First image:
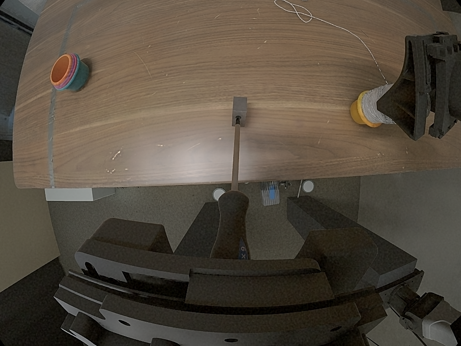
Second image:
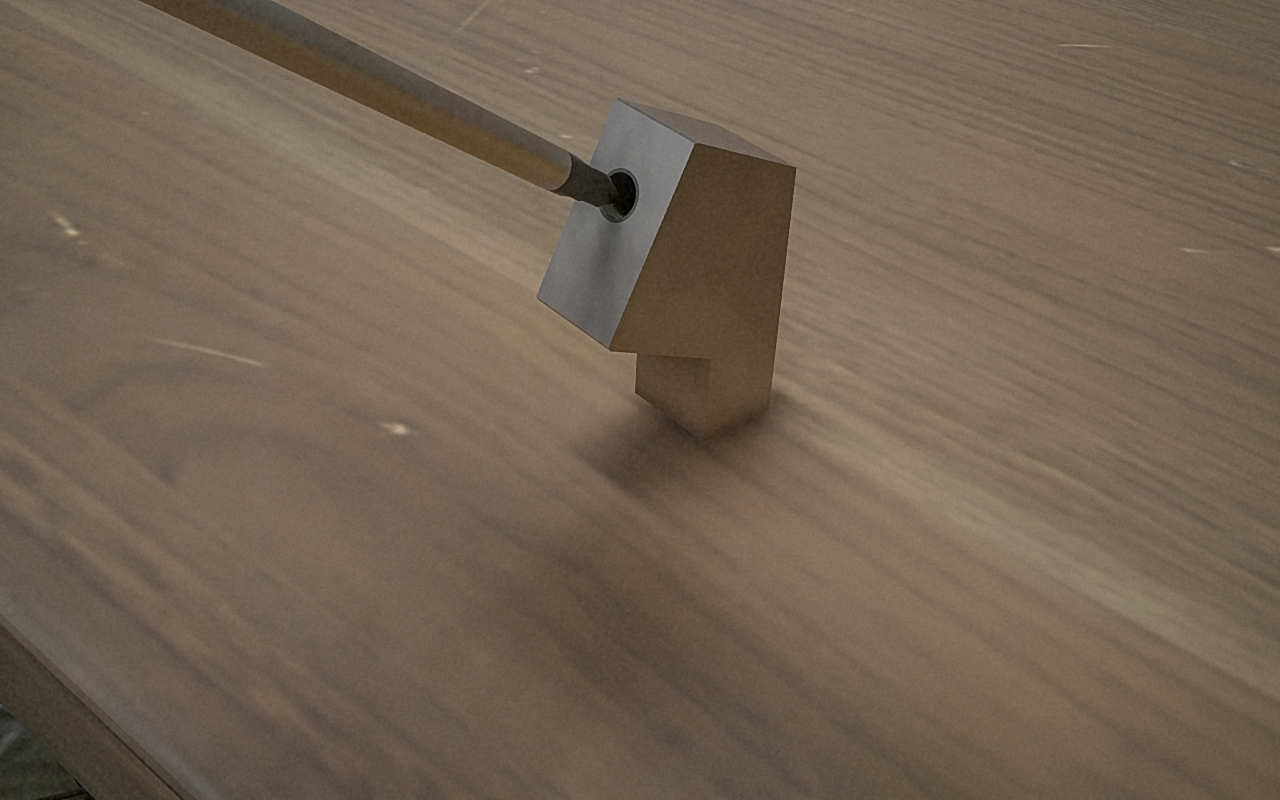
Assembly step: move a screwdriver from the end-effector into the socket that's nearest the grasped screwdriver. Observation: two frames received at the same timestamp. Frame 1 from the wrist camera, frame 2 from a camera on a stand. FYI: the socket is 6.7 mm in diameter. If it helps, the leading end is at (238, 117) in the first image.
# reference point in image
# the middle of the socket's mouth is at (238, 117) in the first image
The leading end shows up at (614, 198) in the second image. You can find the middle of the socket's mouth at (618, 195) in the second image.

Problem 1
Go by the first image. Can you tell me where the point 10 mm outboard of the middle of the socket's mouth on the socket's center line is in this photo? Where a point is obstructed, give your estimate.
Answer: (237, 123)
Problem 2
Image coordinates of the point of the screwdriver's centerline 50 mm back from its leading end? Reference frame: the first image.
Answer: (236, 149)
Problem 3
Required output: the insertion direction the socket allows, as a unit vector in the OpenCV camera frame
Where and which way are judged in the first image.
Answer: [0.06, -0.93, 0.37]
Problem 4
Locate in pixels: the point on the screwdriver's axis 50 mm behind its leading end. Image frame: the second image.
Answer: (360, 76)
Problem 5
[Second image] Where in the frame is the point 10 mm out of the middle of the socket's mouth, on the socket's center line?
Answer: (569, 186)
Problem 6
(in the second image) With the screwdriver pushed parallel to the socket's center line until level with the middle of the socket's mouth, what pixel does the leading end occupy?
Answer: (615, 198)
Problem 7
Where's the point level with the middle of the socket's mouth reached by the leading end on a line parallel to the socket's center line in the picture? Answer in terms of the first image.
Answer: (238, 117)
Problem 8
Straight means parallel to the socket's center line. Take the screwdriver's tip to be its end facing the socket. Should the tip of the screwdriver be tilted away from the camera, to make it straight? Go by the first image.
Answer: No
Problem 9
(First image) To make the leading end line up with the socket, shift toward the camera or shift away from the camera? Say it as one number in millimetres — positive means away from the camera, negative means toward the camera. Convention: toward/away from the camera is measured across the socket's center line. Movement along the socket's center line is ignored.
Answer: -0.6
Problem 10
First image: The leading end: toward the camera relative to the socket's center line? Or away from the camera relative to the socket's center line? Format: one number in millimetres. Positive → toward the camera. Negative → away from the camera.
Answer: -0.6
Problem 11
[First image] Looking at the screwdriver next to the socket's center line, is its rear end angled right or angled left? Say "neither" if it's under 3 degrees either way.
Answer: neither
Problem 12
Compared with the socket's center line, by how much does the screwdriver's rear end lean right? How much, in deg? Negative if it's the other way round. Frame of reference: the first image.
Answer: 0
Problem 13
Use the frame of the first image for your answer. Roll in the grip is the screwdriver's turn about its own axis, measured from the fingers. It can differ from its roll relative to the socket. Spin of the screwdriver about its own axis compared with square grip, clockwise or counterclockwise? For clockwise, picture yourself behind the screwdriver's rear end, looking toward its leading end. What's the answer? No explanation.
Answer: counterclockwise
